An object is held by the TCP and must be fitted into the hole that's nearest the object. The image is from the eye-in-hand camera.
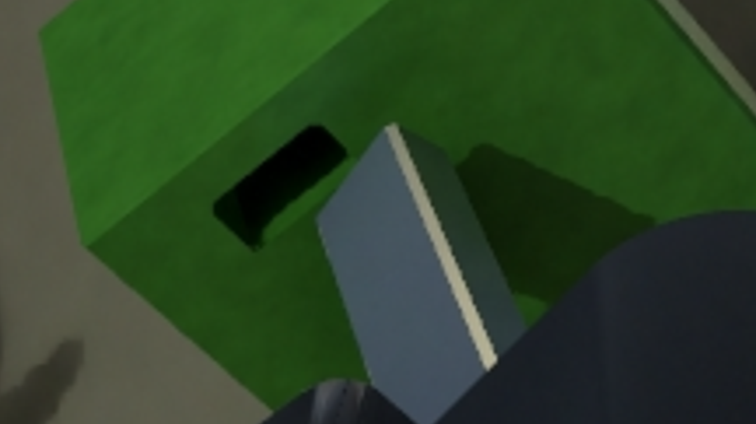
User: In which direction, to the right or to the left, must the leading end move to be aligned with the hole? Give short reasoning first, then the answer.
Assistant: Leading end at (378, 186), hole at (285, 187)
Gap along the axis ≈ 4.7 mm
Pushed straight in, it lands at (365, 157)
Its miss has a component of 85.9 px to the right
Scale that way ≈ 11.59 px/mm
Offset = 85.9 / 11.59 = 7.4 mm
Final answer: left

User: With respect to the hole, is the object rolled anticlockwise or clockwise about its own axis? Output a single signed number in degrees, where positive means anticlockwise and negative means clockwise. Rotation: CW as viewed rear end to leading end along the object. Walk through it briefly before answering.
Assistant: Across its leading end, its midline runs from (339, 237) to (417, 134)
Matched to the hole, that would run from (325, 228) to (431, 144)
So it's rolled about 17° anticlockwise
Final answer: 17

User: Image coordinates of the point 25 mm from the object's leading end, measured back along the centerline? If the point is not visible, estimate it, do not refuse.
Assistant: (450, 369)

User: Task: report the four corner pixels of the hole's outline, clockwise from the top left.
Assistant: (206, 208), (316, 119), (363, 166), (254, 253)

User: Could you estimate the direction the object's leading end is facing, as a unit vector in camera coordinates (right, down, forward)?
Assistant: [-0.22, -0.44, 0.87]

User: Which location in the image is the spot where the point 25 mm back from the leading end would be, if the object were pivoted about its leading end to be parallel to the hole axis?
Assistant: (455, 365)

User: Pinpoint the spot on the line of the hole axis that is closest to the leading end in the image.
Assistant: (296, 217)
